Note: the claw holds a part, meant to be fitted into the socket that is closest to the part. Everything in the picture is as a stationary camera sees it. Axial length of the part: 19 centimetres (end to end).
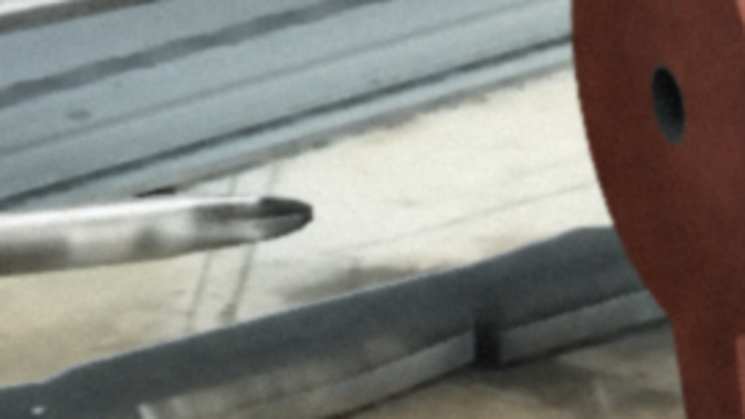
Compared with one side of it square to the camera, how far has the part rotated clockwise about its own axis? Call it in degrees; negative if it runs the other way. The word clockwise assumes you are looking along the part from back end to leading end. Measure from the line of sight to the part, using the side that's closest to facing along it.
7
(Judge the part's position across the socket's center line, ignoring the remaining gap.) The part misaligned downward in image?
Yes
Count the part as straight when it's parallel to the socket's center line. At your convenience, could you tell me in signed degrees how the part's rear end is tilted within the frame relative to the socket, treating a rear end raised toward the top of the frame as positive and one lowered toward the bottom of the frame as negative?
+5°
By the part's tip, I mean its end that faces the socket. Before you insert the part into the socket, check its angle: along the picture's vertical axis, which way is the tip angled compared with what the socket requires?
Down
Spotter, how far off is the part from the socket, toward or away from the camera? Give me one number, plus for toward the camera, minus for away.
+1 mm
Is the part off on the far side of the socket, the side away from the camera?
No
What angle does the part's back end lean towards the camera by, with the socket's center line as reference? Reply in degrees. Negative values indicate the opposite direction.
1
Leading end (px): [313, 211]
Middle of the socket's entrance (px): [668, 103]
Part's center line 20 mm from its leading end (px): [79, 235]
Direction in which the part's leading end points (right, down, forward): [0.92, -0.08, 0.40]
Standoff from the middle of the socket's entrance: 33 mm
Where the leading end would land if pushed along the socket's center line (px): [681, 136]
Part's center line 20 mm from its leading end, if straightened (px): [81, 259]
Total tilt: 6°
